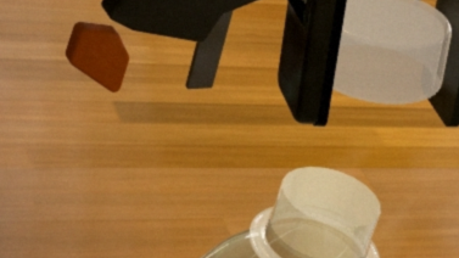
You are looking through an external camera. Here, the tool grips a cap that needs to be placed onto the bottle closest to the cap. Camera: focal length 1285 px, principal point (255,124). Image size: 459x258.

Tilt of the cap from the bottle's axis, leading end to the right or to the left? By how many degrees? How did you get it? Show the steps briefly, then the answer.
Leading end at (375,71)
10 mm back along its center line: (383,30)
If it were straight, that would be at (389,31)
The difference has a component of 5.7 px to the left
At about 4.69 px/mm, that's 5.7 / 4.69 = 1.2 mm
Its upper end leans asin(1.2 / 10) = 7° that way, so its leading end points to the right
Answer: right, 7°

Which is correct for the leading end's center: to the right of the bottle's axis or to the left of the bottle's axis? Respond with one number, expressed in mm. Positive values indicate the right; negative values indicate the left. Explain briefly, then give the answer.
Leading end at (375,71), bottle at (331,195)
Gap along the axis ≈ 34.7 mm
Pushed straight on, it lands at (332,200)
Its miss has a component of 1.8 px to the right
Scale that way ≈ 4.33 px/mm
Offset = 1.8 / 4.33 = 0.4 mm
Answer: 0.4

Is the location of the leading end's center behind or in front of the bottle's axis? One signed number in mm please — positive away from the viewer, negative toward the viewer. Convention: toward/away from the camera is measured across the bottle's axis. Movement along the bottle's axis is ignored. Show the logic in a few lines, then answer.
Leading end at (375,71), bottle at (331,195)
Gap along the axis ≈ 34.7 mm
Pushed straight on, it lands at (332,200)
Its miss has a component of 3.9 px toward the viewer
Scale that way ≈ 2.26 px/mm
Offset = 3.9 / 2.26 = 1.7 mm
Answer: -1.7

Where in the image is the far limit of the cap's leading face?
(384,44)

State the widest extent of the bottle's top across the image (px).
103 px

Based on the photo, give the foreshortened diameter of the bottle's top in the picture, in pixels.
54 px
